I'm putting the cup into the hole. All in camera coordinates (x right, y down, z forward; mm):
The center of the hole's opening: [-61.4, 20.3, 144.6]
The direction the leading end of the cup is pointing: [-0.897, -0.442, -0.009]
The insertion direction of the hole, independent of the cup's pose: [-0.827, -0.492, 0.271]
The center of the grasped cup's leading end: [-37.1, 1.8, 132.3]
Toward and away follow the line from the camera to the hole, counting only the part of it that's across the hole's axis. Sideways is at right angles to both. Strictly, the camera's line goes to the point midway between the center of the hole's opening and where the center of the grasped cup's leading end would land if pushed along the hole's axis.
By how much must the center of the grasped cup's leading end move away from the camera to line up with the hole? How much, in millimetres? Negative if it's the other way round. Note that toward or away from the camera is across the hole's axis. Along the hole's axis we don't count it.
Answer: 16

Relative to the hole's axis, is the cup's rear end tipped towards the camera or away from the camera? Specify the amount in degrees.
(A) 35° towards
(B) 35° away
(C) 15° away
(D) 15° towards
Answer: C

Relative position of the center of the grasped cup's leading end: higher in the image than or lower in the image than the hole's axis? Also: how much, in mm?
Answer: higher, 25 mm

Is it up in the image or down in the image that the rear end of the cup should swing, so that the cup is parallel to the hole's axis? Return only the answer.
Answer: down
